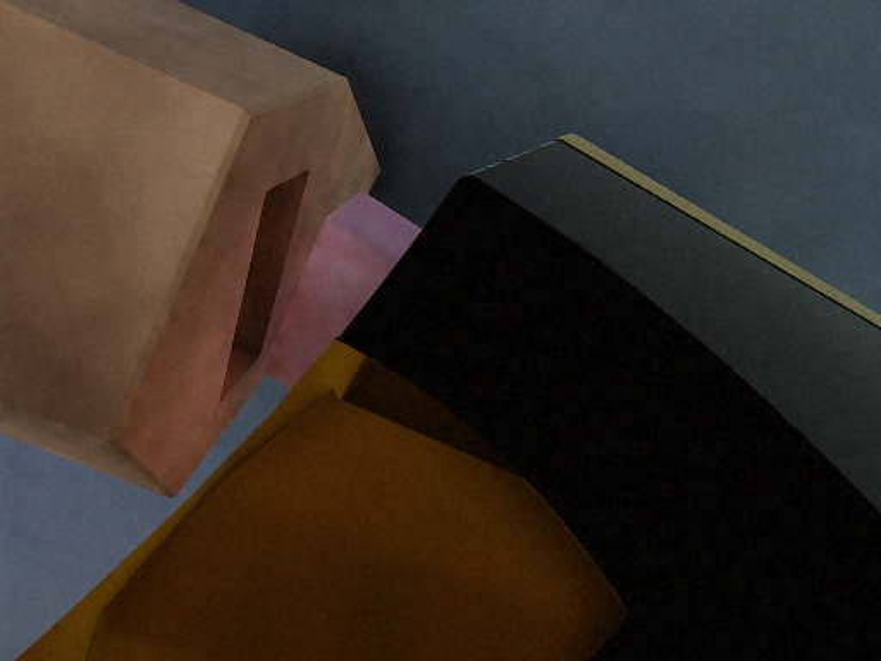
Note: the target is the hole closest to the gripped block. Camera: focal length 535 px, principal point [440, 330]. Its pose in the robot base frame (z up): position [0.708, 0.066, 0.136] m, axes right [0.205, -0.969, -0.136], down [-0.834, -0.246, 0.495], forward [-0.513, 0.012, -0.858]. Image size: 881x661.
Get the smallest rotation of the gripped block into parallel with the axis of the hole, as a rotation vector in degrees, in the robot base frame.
[7, -1, 7]
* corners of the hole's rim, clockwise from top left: [266, 191], [312, 162], [260, 354], [216, 410]
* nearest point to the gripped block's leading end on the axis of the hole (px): [290, 301]
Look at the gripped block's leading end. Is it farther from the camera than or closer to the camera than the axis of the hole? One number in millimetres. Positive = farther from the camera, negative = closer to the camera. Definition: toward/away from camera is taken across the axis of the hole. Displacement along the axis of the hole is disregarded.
5.9
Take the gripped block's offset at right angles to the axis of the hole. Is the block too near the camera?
No
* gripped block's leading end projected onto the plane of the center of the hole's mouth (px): [280, 274]
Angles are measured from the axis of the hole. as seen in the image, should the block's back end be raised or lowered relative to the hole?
it should be raised.
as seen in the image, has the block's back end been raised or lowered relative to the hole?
it's been lowered.
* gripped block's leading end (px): [306, 285]
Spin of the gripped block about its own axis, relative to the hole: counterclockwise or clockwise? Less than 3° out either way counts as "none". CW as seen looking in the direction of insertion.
counterclockwise
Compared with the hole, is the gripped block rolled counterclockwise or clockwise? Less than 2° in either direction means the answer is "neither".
counterclockwise
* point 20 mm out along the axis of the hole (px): [402, 348]
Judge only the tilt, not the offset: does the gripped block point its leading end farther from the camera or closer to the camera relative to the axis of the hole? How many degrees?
farther, 2°
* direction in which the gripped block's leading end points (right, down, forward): [-0.84, -0.54, -0.04]
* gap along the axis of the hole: 3.9 mm
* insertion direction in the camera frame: [-0.92, -0.39, -0.08]
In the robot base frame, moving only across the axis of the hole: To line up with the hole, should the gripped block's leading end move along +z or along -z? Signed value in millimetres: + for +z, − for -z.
6.5
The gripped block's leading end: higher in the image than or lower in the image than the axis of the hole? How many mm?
higher, 2.9 mm
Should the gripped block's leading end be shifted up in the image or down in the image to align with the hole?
down
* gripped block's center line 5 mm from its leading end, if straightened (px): [338, 299]
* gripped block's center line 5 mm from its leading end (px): [335, 304]
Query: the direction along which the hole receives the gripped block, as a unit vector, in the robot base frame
[0.17, 0.98, 0.00]
